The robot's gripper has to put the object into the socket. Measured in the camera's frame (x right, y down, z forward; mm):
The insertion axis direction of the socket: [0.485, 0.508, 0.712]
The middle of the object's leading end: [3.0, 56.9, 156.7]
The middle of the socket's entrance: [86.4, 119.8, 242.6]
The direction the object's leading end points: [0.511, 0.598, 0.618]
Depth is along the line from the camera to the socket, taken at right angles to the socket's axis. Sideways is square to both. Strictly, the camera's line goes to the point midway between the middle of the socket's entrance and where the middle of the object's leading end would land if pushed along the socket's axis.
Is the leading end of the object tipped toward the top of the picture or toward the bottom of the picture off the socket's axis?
Down
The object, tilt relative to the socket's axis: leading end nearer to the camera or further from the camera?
Nearer
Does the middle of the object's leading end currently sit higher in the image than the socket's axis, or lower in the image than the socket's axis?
Lower
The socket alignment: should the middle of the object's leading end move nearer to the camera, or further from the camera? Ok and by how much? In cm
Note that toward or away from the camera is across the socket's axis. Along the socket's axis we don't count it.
1.84 cm nearer
